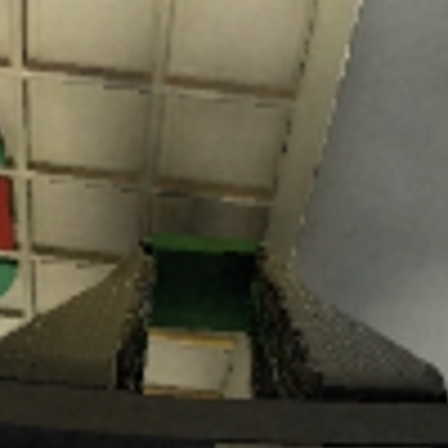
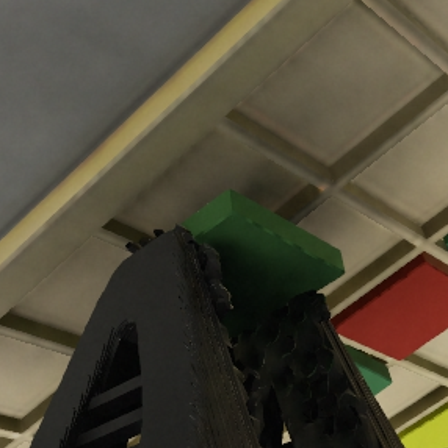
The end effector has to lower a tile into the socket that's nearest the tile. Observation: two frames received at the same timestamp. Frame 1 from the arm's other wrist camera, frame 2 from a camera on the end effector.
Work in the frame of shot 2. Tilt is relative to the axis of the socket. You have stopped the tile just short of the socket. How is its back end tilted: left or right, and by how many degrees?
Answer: Left, 8°
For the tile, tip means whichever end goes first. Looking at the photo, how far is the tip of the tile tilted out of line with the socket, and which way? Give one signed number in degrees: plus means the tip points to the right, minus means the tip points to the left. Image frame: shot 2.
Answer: 8°
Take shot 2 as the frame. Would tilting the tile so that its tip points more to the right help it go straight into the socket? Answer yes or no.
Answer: no
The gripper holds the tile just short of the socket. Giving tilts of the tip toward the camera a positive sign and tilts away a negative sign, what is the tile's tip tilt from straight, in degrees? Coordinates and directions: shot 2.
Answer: +2°
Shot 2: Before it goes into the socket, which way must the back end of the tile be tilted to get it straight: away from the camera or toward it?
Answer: The back end must be tilted 2° toward the camera.
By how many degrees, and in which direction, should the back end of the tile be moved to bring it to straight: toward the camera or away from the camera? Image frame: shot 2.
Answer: 2°, toward the camera
